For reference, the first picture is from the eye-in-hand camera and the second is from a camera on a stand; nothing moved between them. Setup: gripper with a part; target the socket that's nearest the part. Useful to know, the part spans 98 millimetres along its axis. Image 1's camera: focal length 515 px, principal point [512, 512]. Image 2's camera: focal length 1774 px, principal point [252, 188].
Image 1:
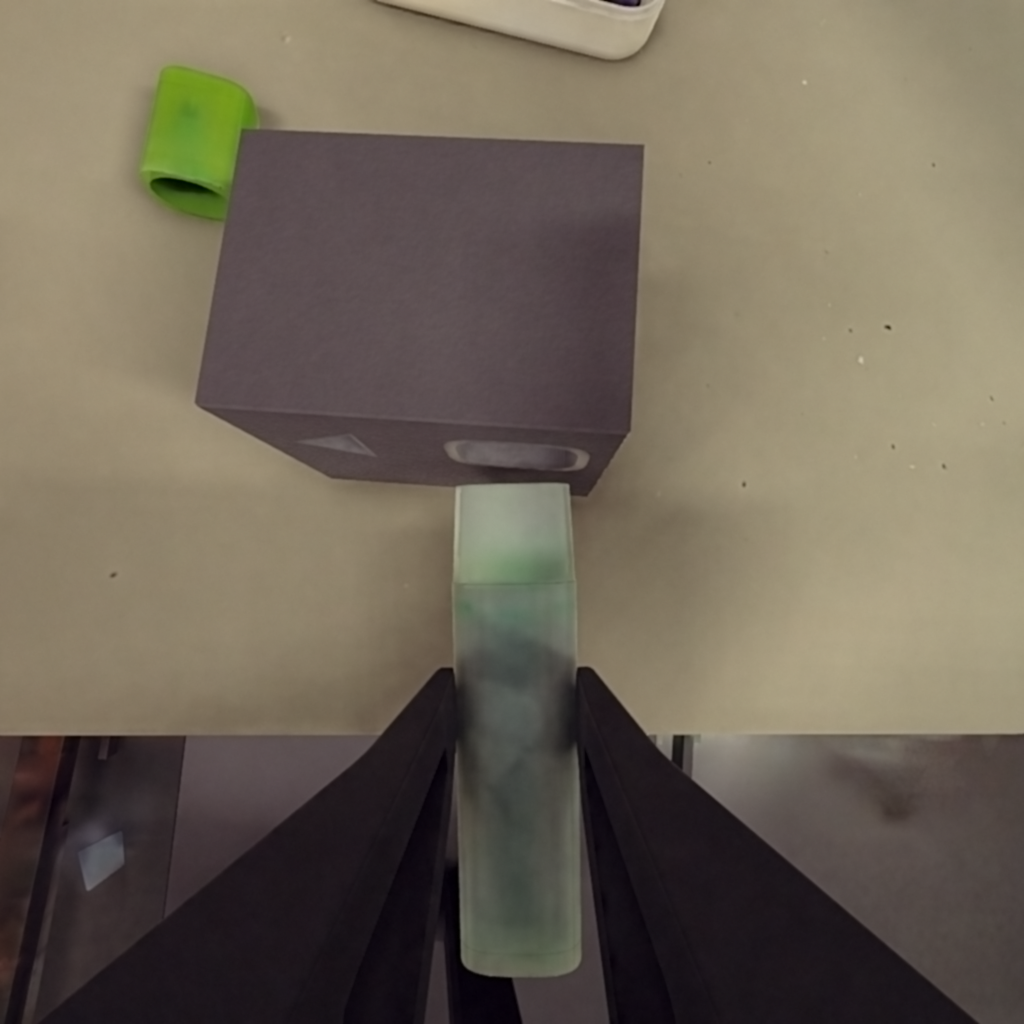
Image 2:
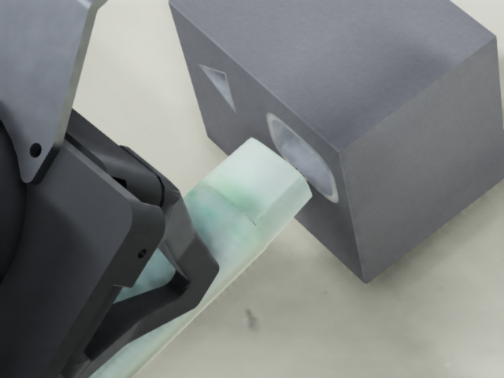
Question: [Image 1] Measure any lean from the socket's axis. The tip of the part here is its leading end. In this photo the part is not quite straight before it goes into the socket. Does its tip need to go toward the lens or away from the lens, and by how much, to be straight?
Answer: Away from the lens, 6°
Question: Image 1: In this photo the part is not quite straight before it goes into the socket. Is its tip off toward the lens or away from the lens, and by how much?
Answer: Toward the lens, 6°
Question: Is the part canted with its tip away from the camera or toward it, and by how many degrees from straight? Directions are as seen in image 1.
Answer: Tip toward the camera, 6°
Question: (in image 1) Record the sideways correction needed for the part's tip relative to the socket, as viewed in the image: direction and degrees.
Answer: Right, 6°
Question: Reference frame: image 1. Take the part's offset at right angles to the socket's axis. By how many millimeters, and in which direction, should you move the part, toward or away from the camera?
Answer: 2 mm away from the camera
